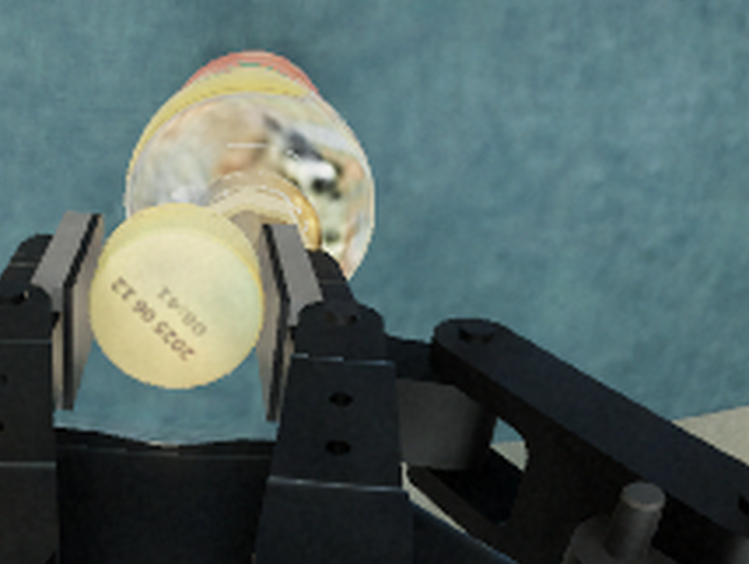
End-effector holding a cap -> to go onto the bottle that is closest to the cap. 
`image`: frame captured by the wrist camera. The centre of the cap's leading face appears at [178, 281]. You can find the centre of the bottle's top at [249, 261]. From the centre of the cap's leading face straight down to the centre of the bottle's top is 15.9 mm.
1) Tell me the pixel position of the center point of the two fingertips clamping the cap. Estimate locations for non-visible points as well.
[178, 279]
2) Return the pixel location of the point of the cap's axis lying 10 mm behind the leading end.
[176, 299]
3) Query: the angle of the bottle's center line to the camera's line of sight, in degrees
17.4
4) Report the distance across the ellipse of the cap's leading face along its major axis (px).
164
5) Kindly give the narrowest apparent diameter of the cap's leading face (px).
152
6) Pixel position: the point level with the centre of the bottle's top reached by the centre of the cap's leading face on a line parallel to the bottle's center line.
[185, 256]
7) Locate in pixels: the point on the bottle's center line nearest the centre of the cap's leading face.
[249, 286]
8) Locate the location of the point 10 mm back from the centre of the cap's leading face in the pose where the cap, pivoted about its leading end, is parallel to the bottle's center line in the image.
[173, 299]
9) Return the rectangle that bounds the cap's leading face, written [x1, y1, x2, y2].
[96, 203, 259, 354]
